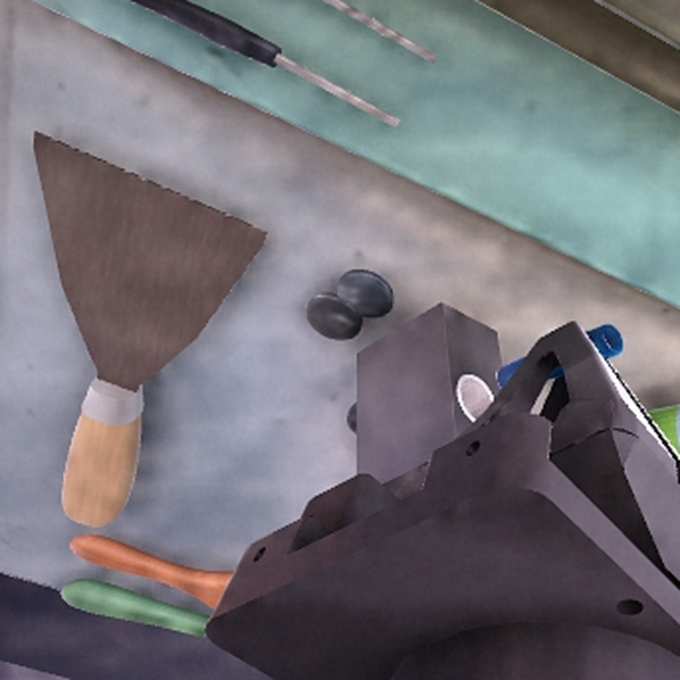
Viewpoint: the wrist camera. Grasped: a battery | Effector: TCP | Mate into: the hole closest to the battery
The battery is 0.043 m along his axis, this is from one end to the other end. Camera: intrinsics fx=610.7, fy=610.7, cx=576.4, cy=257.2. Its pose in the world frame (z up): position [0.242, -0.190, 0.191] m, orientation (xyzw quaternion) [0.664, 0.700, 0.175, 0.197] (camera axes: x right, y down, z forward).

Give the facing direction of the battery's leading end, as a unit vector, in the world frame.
[0.60, -0.79, -0.17]
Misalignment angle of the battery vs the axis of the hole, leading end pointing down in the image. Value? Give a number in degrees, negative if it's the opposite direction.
-5
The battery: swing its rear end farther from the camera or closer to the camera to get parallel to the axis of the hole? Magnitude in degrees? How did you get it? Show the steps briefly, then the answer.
If it were straight, the battery would be seen about 60° from end-on
It's seen about 52° from end-on
Its rear end leans 60 - 52 = 8° closer to the camera, so its leading end points farther from the camera
=> farther, 8°
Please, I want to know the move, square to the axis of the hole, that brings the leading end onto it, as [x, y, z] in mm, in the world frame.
[1.4, 1.0, -0.5]
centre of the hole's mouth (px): [476, 399]
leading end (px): [506, 380]
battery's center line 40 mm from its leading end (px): [606, 341]
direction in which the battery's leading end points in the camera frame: [-0.80, 0.38, 0.46]
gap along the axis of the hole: 14.1 mm
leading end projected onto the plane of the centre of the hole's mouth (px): [473, 397]
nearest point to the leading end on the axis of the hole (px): [509, 382]
